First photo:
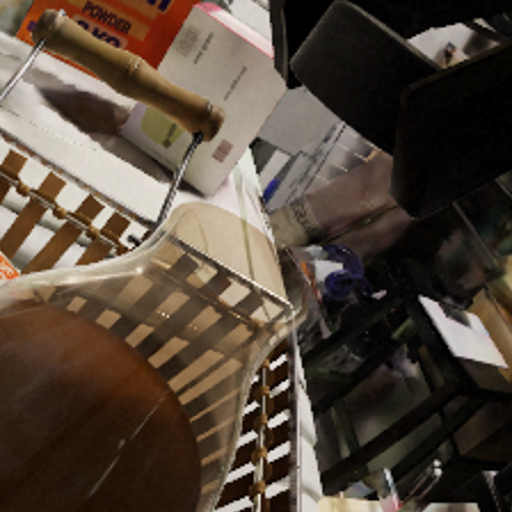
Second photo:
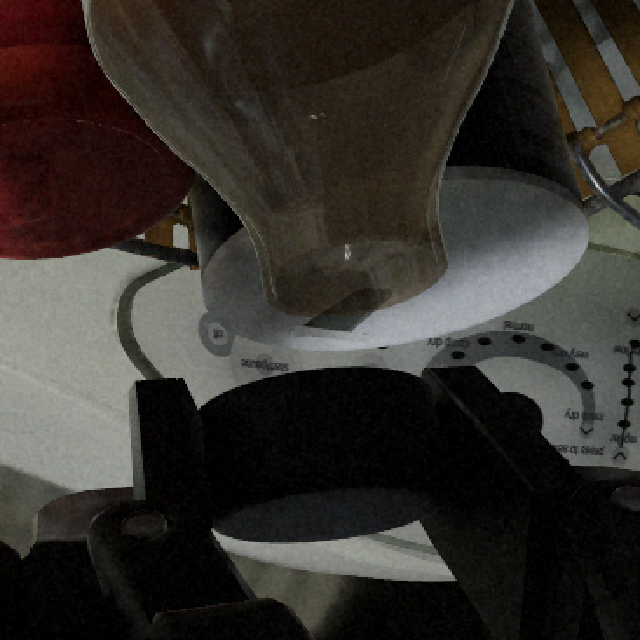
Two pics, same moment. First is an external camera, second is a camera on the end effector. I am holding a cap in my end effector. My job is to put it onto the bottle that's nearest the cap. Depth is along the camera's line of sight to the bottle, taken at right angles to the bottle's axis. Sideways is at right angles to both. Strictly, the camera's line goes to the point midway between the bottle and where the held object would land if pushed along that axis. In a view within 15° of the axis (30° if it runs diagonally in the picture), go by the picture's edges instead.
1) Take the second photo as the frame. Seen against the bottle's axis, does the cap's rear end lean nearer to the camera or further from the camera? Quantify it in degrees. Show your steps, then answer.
If it were straight, the cap would be seen about 71° from end-on
It's seen about 72° from end-on
Its rear end leans 72 - 71 = 1° further from the camera, so its leading end points nearer to the camera
=> Further, 1°

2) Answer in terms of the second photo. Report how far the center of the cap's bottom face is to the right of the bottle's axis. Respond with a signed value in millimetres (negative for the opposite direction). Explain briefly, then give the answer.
Leading end at (309,409), bottle at (355,280)
Gap along the axis ≈ 25.1 mm
Pushed straight on, it lands at (284,232)
Its miss has a component of 62.2 px to the left
Scale that way ≈ 7.43 px/mm
Offset = 62.2 / 7.43 = 8.4 mm
=> -8.4

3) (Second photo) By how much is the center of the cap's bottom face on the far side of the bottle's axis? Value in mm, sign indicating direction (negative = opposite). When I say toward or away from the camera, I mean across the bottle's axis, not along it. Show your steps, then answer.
The second photo: leading end at (309,409), bottle at (355,280)
The first photo: leading end at (361,113), bottle at (241,262)
Let g be the gap along the axis, d the offset away from the second photo's camera, and s the offset to the right in the second photo
s ≈ -8.4 mm
In the second photo it looks 15.0 mm out along the axis: 0.91 g + 0.42 d + 0.01 s = 15.0
In the first photo it looks 31.6 mm out along the axis: 0.88 g - 0.43 d - 0.19 s = 31.6
Solving: g = 25.1 mm, d = -18.4 mm
=> -18.4
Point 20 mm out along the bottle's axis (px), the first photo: (325,162)
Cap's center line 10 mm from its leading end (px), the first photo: (395,65)
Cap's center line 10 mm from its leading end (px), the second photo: (320,486)
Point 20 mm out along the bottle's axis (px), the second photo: (376,409)
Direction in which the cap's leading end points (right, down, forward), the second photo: [-0.05, -0.93, 0.36]
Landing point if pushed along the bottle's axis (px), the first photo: (274,221)

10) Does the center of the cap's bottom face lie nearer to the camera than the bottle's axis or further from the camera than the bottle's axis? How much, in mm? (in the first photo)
Further, 20.2 mm

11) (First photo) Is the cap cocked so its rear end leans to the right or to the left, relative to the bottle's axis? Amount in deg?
Left, 1°
